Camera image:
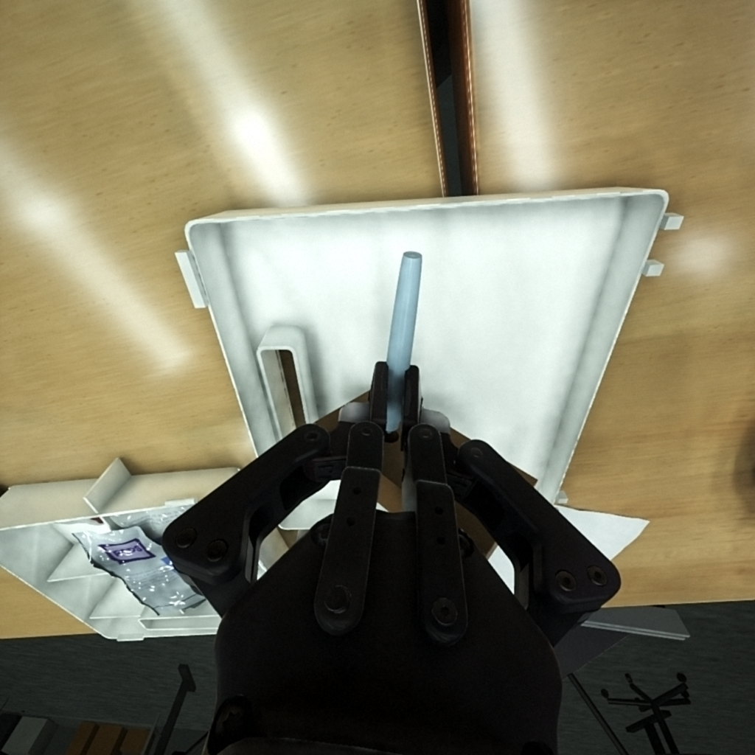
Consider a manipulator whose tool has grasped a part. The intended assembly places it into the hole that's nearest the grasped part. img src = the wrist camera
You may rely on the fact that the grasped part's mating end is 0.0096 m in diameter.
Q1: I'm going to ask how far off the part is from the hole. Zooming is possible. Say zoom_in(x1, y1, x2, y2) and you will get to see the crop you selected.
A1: zoom_in(330, 360, 430, 460)
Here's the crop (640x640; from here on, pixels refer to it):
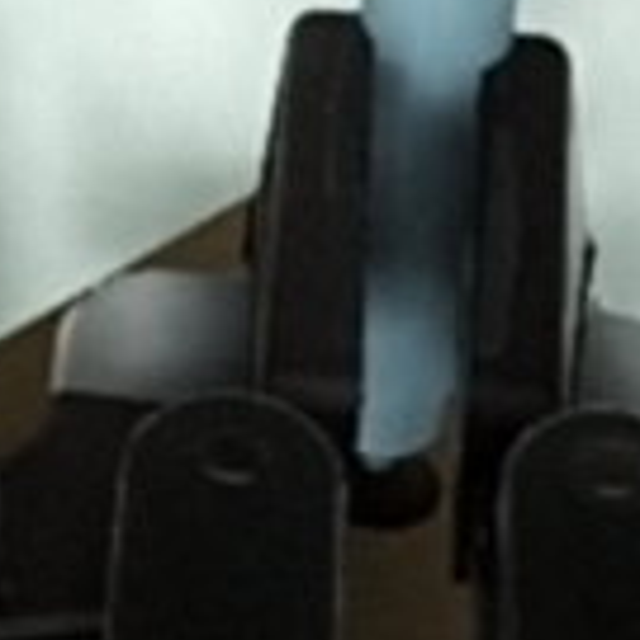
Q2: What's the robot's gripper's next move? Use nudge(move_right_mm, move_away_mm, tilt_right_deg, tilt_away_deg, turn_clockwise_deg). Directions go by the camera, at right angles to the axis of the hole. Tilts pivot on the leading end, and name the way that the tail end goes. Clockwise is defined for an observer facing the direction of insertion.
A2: nudge(0.3, -2.1, 0, 6, 0)
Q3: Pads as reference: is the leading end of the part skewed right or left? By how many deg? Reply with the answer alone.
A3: left, 1°
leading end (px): [377, 464]
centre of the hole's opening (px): [378, 484]
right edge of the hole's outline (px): [443, 494]
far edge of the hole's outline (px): [385, 440]
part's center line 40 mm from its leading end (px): [426, 109]
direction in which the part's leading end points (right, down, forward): [-0.07, 0.76, 0.65]
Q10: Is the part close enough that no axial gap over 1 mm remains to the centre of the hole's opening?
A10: yes
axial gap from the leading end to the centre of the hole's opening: 0 mm
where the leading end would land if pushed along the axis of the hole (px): [377, 466]
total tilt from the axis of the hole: 6°
